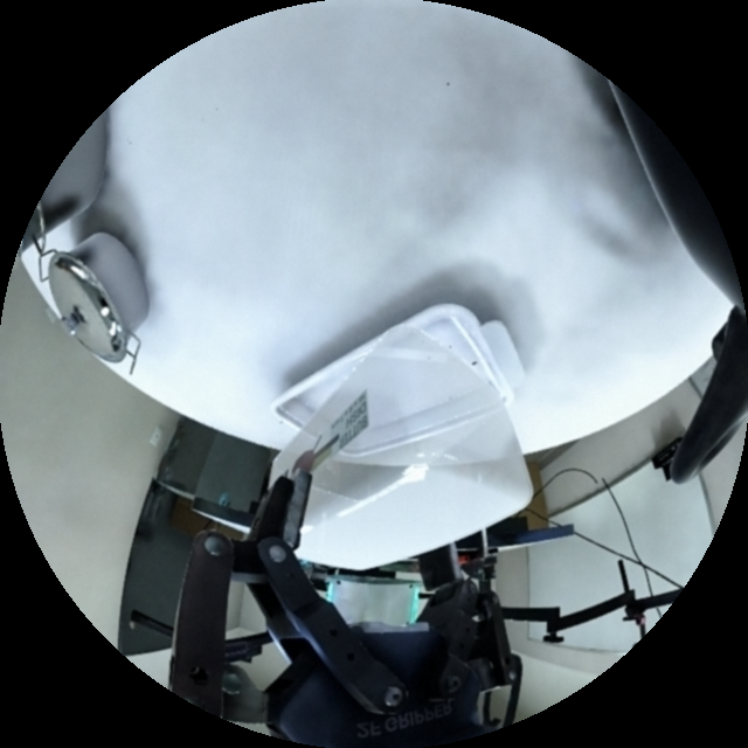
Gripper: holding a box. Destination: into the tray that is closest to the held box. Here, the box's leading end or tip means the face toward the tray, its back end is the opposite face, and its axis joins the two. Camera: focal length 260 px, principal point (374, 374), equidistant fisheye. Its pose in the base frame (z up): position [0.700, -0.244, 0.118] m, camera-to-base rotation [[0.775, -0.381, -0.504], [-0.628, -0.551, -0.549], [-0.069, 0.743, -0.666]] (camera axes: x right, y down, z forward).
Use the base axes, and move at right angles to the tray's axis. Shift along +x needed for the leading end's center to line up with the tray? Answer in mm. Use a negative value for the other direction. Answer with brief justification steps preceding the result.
Move right ≈ 4.4 mm, along [0.77, -0.64, 0.00]
Move to the far side ≈ -0.6 mm, along [-0.64, -0.77, 0.00]
x: 4.4 × 0.77 + -0.6 × -0.64 = 3.8 mm
Final answer: 3.8
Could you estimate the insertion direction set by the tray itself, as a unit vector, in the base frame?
[0.00, 0.00, -1.00]
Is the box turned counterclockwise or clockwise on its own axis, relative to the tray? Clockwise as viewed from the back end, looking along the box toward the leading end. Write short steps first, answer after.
Across its leading end, its midline runs from (314, 412) to (424, 466)
Matched to the tray, that would run from (325, 402) to (413, 472)
So it's rolled about 13° counterclockwise
Final answer: Counterclockwise
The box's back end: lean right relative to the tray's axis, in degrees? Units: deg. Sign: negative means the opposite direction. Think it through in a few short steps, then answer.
Leading end at (375, 443)
50 mm back along its center line: (377, 519)
If it were straight, that would be at (369, 524)
The difference has a component of 7.1 px right
At about 1.96 px/mm, that's 7.1 / 1.96 = 3.6 mm
Its back end leans asin(3.6 / 50) = 4° that way, so its leading end points left
Final answer: 4
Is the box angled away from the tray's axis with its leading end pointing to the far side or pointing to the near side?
Far side
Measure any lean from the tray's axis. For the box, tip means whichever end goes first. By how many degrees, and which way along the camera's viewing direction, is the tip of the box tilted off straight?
13° away from the camera
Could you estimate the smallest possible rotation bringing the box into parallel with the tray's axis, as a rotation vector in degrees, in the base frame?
[7, -11, 0]
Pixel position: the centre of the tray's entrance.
(384, 410)
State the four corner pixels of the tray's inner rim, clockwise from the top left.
(269, 410), (457, 307), (512, 404), (349, 457)
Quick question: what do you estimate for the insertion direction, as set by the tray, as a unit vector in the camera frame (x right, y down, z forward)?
[0.07, -0.74, 0.67]
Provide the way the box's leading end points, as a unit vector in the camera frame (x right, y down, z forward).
[-0.01, -0.58, 0.81]
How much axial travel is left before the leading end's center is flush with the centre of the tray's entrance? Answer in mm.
24.8 mm
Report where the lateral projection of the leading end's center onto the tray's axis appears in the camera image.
(383, 443)
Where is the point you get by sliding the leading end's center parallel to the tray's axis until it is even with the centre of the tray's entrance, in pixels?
(378, 410)
